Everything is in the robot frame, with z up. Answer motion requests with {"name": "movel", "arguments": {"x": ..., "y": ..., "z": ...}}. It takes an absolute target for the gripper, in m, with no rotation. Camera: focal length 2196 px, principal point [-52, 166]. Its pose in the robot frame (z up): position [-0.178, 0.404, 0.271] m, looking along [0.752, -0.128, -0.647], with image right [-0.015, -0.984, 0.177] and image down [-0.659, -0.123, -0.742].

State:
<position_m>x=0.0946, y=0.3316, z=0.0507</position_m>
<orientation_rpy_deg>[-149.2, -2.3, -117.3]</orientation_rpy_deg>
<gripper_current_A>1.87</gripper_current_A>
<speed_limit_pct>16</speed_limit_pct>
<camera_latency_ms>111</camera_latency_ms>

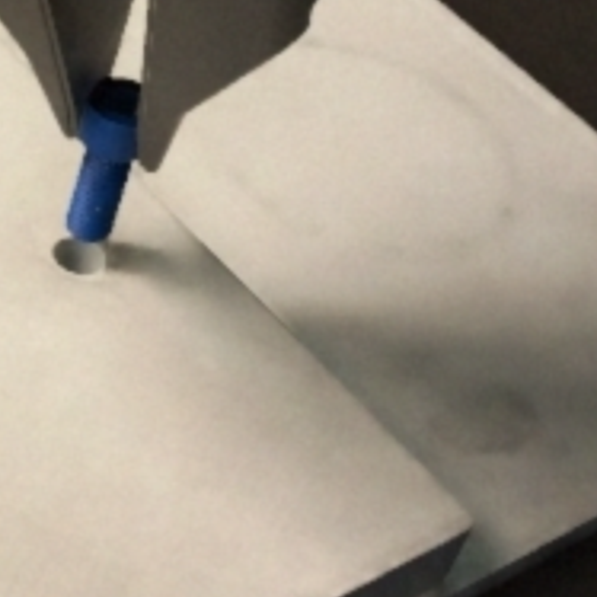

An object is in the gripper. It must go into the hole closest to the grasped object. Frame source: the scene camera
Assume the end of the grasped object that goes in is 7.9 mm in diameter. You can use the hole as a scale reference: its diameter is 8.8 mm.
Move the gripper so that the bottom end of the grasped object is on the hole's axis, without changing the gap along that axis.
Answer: {"name": "movel", "arguments": {"x": 0.0926, "y": 0.3322, "z": 0.0507}}
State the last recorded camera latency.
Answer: 111 ms
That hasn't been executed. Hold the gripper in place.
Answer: {"name": "movel", "arguments": {"x": 0.0946, "y": 0.3316, "z": 0.0507}}
